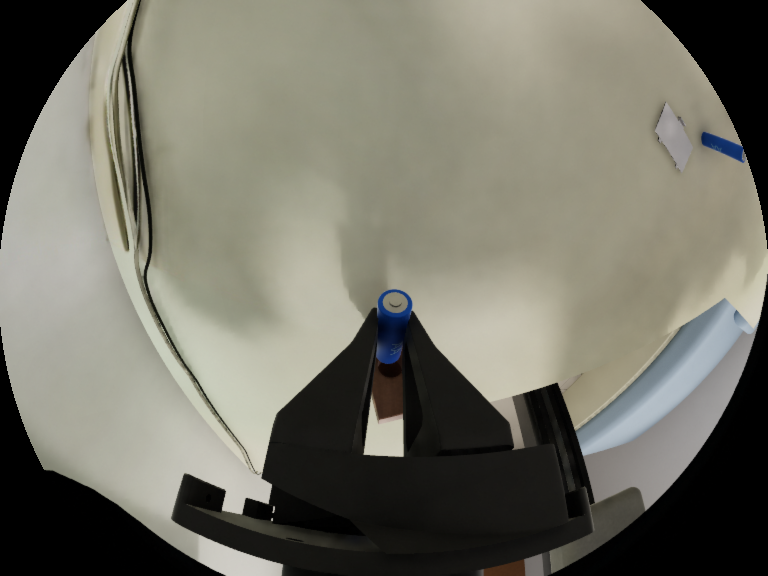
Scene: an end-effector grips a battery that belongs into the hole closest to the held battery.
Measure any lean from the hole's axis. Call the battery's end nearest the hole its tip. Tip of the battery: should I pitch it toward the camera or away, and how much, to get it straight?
Away, 4°

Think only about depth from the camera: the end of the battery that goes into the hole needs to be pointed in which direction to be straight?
Away from the camera

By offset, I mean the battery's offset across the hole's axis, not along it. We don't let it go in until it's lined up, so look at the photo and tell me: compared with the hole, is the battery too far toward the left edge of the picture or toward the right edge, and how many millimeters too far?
Toward the left edge, 2.8 mm

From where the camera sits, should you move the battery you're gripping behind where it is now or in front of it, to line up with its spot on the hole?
In front

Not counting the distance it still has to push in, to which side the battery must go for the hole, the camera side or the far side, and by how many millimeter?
To the camera side, 4.0 mm.
